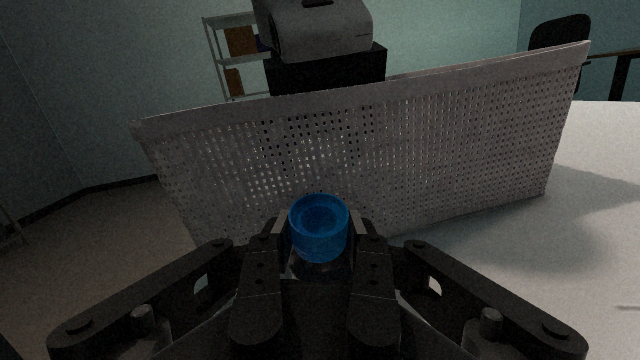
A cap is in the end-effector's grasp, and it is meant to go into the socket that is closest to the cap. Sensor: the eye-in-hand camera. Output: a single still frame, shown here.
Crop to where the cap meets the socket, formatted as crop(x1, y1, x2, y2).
crop(260, 200, 390, 330)
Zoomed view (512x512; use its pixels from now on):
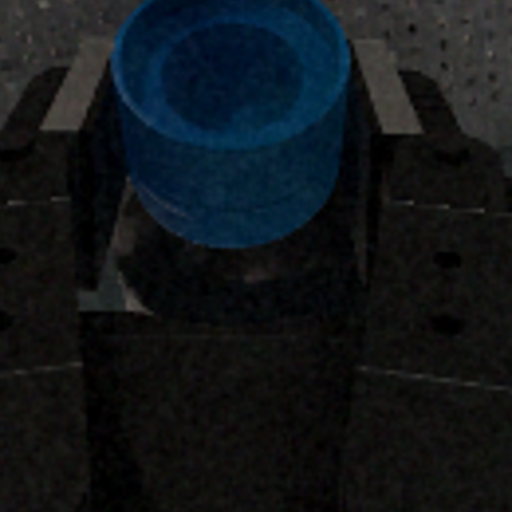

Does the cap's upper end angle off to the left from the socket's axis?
No

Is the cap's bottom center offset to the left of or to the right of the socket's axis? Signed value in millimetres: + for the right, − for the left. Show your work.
Bottom at x=235, y=158, socket at x=281, y=206
Gap along the axis ≈ 13.3 mm
Pushed straight in, it lands at x=249, y=227
Its miss has a component of 35.6 px to the left
Scale that way ≈ 6.12 px/mm
Offset = 35.6 / 6.12 = 5.8 mm
Answer: -5.8

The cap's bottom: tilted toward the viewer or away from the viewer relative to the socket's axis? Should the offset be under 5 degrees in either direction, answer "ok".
Away

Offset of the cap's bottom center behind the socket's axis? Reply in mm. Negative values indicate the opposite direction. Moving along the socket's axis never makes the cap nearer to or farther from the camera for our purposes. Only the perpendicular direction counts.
-3.6

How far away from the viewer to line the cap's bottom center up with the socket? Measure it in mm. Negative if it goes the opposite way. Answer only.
3.6

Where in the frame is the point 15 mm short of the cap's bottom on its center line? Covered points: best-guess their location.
x=233, y=95

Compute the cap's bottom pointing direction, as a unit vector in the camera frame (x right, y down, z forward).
[0.02, 0.77, 0.63]

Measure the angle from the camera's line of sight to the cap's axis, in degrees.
37

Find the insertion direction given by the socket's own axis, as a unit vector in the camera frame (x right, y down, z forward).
[0.17, 0.92, 0.35]
